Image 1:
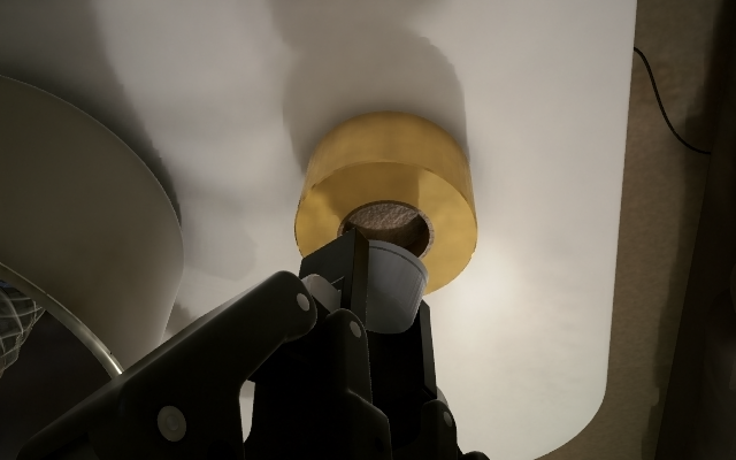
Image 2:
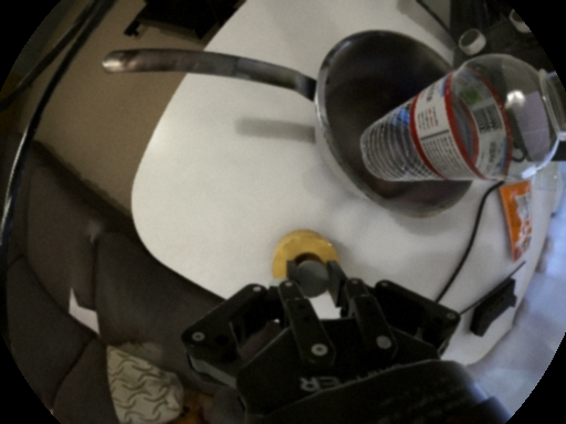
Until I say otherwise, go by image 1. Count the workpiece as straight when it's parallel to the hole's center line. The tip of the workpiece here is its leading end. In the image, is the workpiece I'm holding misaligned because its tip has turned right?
Yes

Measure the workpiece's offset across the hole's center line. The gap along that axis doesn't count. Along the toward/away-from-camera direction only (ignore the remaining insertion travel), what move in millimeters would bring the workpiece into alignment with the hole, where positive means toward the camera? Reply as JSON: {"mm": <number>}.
{"mm": -1}

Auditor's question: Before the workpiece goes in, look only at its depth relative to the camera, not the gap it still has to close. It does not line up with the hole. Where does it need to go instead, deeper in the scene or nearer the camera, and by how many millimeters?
Deeper in the scene, 1 mm

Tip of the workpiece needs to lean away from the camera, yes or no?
Yes

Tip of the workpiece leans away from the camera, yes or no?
No
